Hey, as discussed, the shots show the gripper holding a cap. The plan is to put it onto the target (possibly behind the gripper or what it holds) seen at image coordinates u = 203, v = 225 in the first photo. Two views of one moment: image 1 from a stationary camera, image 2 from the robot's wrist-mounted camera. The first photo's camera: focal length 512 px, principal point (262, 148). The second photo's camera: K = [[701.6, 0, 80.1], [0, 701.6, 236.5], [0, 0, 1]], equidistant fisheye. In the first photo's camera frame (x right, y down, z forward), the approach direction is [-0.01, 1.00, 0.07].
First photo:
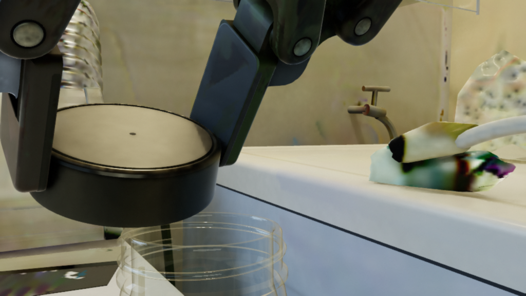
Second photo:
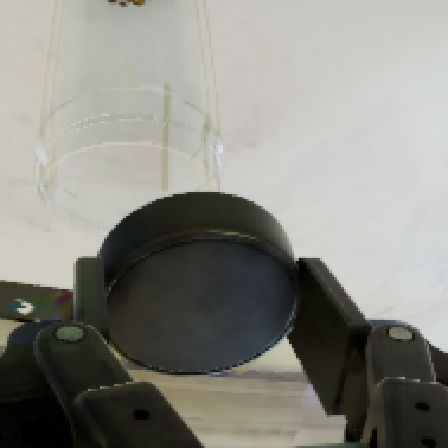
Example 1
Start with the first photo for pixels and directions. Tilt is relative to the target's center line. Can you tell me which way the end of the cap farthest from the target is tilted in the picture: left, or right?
Right

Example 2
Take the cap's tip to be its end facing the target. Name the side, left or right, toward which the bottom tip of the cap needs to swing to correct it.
right

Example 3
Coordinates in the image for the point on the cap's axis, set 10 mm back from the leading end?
(128, 147)

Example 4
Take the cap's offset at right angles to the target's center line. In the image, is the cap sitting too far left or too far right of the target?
Left

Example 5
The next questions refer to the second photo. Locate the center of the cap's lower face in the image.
(194, 271)

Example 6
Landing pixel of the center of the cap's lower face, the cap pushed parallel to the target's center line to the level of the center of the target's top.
(193, 227)

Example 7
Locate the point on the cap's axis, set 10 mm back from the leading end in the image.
(199, 299)

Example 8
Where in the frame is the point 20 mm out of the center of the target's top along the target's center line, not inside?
(125, 269)

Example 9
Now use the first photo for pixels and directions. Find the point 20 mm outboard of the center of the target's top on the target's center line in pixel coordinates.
(204, 155)

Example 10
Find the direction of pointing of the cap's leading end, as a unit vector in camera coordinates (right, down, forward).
[-0.18, 0.92, 0.36]

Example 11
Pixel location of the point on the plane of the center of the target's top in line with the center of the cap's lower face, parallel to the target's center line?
(125, 225)

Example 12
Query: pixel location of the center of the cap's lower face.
(125, 180)

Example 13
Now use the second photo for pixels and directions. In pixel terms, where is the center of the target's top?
(127, 196)

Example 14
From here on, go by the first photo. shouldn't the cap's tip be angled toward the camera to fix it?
yes
